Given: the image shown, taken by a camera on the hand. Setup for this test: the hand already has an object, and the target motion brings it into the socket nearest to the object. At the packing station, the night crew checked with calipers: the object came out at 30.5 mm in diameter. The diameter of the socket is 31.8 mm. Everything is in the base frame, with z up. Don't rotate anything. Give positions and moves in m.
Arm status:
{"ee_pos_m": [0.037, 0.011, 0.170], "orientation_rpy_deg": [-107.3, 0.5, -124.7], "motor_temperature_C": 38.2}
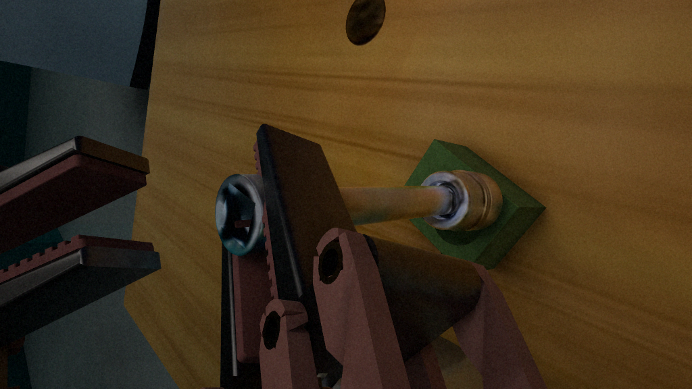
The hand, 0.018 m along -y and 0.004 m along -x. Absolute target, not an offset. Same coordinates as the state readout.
[0.033, -0.007, 0.170]
